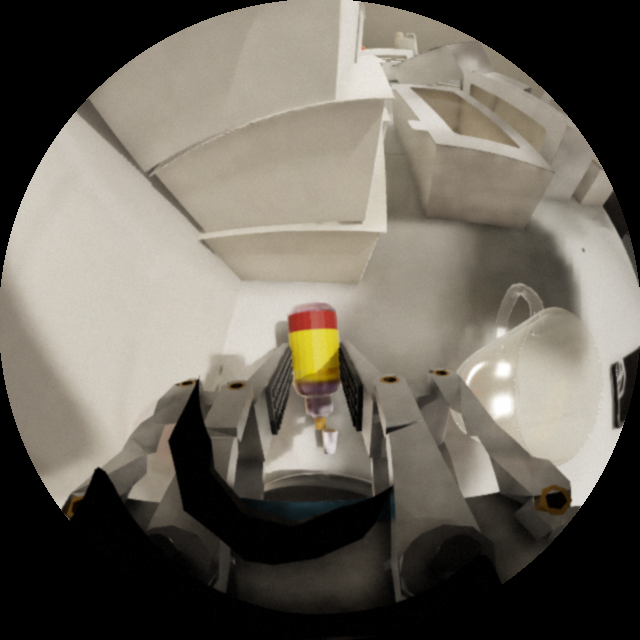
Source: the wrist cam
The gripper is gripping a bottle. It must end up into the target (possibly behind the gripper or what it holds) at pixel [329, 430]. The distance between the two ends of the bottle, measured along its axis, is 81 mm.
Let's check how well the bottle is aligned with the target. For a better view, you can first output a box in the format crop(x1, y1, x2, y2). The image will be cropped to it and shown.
crop(270, 360, 370, 460)
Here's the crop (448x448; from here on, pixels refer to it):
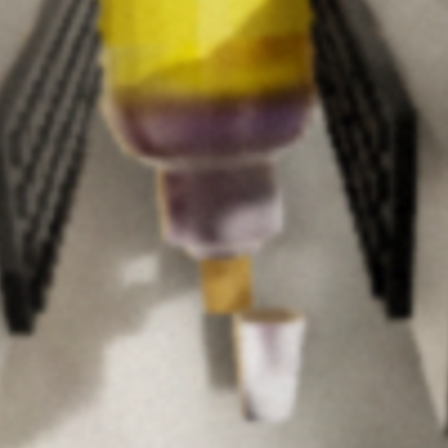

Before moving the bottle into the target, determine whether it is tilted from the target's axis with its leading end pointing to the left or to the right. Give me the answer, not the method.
Right

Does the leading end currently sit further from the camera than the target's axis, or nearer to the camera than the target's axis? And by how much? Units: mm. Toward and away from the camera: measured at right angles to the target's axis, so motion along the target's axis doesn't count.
Hard to tell from this view: probably between 6.0 mm nearer and 7.0 mm further. I'd look again from closer, or from another side.
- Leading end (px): [228, 305]
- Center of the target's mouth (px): [268, 316]
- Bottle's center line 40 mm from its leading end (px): [207, 40]
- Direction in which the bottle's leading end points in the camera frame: [0.08, 0.98, -0.18]
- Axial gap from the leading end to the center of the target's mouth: 2.5 mm
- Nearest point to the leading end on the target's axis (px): [269, 300]
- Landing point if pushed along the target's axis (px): [228, 321]
